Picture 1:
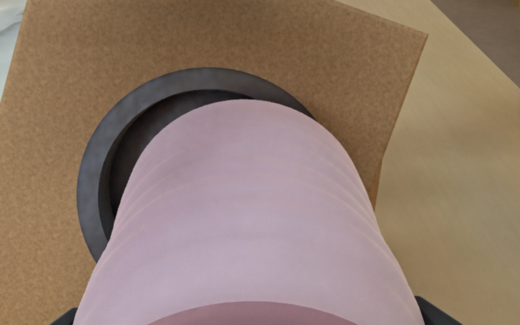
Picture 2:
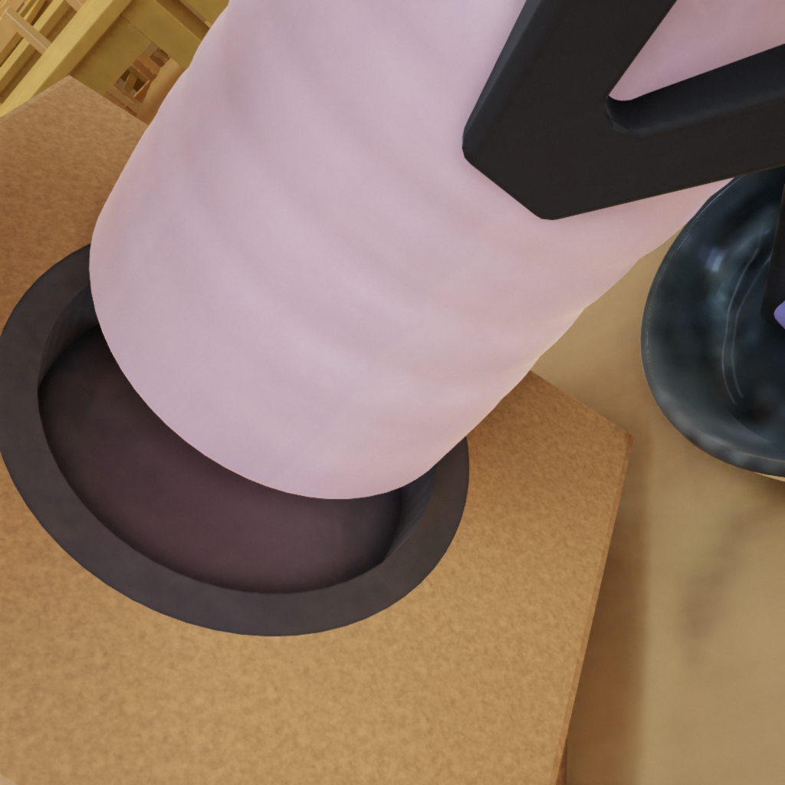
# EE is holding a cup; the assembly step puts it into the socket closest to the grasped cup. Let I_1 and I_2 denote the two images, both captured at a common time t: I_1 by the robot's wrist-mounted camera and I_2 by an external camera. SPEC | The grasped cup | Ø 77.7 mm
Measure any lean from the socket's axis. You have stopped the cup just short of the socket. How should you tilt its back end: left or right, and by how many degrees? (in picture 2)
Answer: Left, 8°

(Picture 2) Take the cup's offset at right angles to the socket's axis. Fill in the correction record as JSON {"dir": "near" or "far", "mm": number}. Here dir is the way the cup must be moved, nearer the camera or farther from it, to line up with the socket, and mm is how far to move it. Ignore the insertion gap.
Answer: {"dir": "near", "mm": 11.9}

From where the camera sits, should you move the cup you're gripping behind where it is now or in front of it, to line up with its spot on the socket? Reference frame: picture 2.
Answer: In front

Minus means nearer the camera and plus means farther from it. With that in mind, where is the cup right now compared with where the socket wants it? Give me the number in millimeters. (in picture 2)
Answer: +11.9 mm
